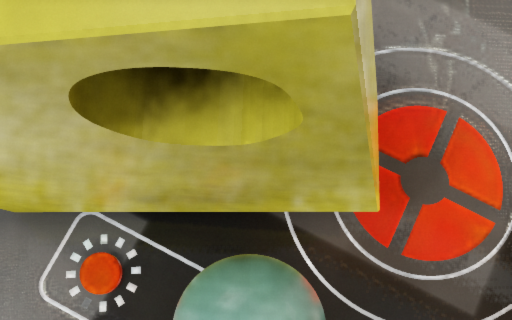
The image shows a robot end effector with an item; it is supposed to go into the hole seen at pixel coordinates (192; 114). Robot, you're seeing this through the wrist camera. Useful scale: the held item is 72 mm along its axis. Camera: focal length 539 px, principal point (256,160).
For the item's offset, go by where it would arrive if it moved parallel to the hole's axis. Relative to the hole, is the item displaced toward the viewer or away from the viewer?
Away from the viewer

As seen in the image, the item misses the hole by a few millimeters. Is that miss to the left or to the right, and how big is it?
To the right, 9.5 mm
